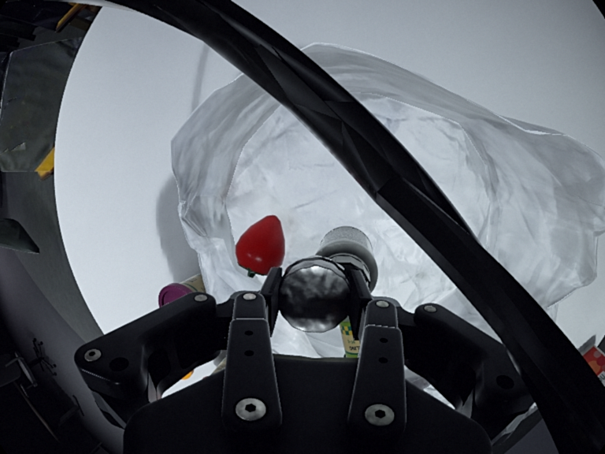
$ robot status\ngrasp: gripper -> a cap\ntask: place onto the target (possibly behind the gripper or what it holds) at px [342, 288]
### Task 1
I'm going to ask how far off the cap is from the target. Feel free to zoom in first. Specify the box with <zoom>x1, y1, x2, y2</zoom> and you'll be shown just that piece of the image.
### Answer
<zoom>190, 200, 370, 380</zoom>
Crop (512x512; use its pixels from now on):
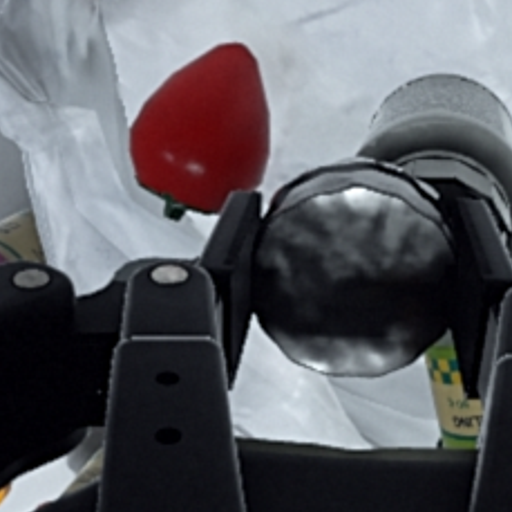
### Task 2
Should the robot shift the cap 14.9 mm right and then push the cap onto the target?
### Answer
No. Tilt the cap's tail end 7° left and 3° away from the camera, pivoting on its leading end. Then make that move, and guide it straight on.
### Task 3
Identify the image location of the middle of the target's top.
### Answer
(431, 252)
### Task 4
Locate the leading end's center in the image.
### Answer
(355, 255)
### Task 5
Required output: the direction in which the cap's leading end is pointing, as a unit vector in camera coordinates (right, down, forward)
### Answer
[0.07, -0.16, 0.99]
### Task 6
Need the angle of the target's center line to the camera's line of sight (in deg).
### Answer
24
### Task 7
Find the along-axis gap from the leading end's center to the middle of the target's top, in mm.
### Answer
9.6
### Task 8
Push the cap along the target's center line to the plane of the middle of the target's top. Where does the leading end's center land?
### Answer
(361, 236)
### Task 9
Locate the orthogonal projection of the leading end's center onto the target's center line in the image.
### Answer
(429, 272)
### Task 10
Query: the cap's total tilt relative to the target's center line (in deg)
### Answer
7
